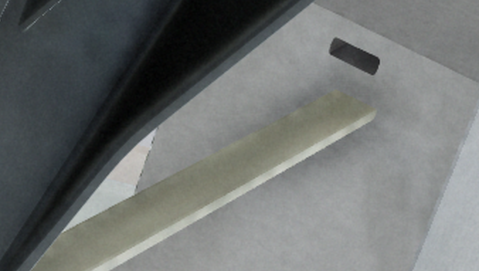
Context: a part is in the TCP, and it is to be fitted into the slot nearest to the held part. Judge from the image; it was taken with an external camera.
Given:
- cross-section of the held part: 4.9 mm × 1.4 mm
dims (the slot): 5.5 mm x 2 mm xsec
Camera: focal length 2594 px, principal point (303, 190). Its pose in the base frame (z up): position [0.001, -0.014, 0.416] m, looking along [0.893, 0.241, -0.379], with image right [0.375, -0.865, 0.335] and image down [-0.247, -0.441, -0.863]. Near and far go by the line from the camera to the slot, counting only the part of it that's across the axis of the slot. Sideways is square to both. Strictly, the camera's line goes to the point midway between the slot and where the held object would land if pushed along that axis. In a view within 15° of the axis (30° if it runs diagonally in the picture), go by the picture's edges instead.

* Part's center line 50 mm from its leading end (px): (137, 224)
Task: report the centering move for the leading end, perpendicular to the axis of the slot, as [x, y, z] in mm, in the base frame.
[0.0, 3.7, 2.1]
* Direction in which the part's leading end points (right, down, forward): [0.37, -0.23, 0.90]
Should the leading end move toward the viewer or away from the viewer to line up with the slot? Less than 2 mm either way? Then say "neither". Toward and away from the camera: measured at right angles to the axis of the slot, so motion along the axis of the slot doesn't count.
neither
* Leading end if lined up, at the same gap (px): (328, 70)
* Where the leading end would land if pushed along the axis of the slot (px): (378, 89)
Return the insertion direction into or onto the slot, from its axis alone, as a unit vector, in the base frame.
[1.00, 0.00, 0.00]
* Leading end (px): (353, 104)
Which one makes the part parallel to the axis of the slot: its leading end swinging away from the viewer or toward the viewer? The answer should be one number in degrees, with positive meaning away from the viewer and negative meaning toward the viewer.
-1
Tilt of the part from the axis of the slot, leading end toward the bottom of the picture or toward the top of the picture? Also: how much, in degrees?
Down, 1 degree
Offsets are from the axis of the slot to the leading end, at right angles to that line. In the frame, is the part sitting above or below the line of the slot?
Below
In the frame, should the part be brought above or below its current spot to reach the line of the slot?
Above
